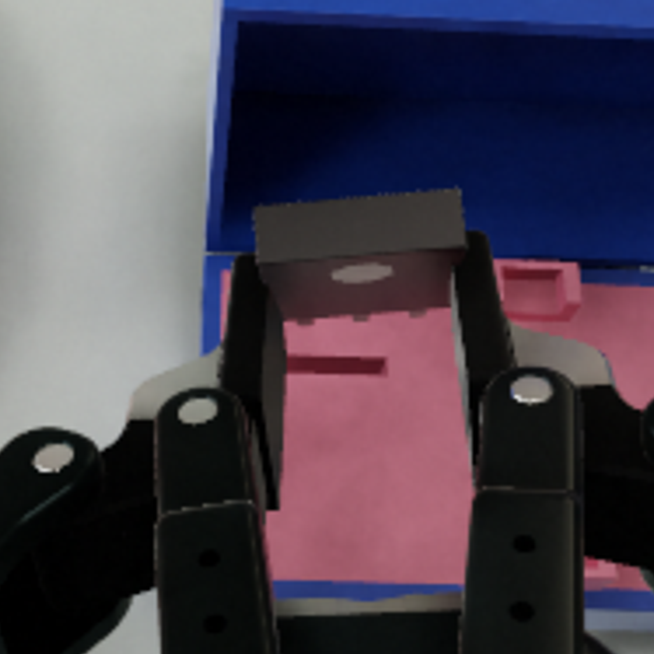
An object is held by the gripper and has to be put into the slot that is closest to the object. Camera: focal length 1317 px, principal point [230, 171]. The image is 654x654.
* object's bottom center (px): [360, 319]
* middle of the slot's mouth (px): [327, 365]
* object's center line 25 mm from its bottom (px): [359, 281]
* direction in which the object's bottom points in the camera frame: [0.10, 0.35, 0.93]
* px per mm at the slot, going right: 4.9
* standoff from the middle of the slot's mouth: 34.5 mm
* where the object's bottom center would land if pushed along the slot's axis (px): [336, 384]
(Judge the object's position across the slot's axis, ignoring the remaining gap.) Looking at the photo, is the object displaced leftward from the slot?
No
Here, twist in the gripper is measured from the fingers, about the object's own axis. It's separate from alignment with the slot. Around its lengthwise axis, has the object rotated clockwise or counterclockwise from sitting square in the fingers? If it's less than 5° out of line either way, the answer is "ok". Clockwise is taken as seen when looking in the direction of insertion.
ok
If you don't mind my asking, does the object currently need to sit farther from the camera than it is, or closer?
farther
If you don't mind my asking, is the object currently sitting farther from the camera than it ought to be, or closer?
closer
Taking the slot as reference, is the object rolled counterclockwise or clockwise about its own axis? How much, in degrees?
4° counterclockwise
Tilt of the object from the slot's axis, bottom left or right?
right
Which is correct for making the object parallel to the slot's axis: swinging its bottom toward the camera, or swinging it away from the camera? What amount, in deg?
11° toward
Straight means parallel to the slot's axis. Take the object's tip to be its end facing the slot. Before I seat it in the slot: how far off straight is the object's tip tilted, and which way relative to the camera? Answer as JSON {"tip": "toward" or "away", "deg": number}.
{"tip": "away", "deg": 11}
